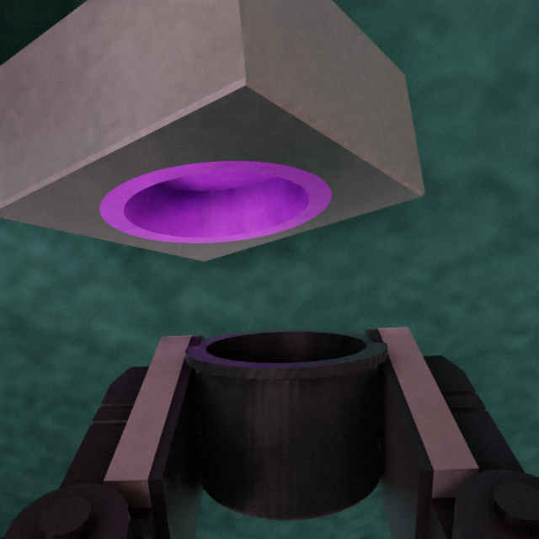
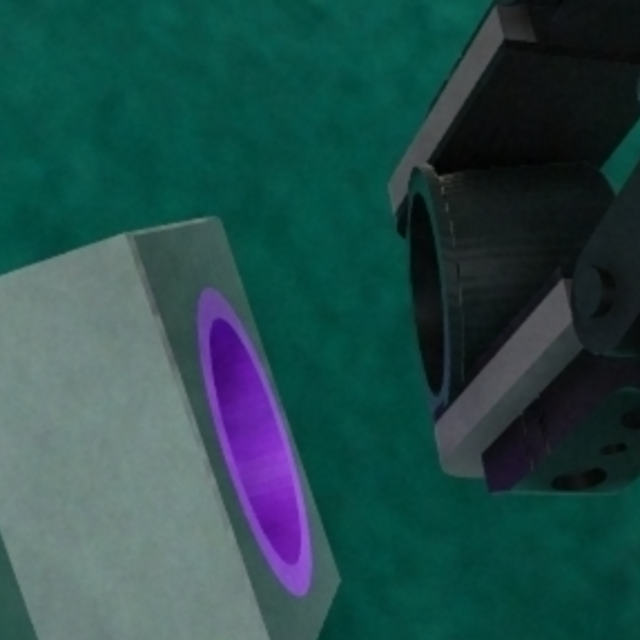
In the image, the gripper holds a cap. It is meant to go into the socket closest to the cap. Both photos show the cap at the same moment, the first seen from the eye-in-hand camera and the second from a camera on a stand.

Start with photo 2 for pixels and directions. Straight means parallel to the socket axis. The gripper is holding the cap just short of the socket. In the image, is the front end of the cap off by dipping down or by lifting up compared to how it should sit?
up
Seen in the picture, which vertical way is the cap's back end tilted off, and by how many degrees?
Down, 11.7°
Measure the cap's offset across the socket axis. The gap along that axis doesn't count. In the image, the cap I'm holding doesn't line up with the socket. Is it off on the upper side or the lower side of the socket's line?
upper
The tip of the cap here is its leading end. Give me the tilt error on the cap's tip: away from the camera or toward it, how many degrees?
Toward the camera, 12.9°
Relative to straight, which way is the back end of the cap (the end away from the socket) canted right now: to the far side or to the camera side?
Far side
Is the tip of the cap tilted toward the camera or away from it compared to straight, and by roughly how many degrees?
Toward the camera, 12.9°
